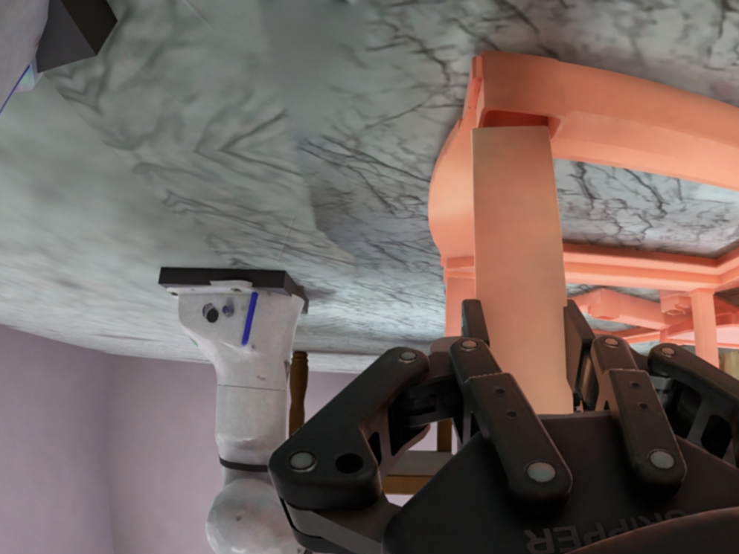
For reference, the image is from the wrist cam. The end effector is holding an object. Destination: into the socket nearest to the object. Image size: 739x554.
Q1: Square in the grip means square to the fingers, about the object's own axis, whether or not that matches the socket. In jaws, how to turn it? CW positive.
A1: +7.9°
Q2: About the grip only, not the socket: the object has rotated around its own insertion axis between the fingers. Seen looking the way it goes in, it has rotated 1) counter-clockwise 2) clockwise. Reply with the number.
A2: 1
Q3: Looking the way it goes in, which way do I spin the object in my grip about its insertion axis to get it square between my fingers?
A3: Clockwise
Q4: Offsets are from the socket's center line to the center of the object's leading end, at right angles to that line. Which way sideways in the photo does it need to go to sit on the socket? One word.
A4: right
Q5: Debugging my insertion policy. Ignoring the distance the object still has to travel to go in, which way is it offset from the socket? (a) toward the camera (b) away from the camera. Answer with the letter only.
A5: b
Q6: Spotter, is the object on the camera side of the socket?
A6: No
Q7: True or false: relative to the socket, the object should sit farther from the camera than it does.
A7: False
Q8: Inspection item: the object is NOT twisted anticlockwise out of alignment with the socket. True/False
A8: False
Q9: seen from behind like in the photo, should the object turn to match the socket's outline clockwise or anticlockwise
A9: clockwise
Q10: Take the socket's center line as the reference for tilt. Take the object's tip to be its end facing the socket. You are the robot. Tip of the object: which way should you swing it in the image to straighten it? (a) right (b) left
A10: a
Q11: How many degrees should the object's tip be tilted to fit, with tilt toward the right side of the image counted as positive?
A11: 1.7°
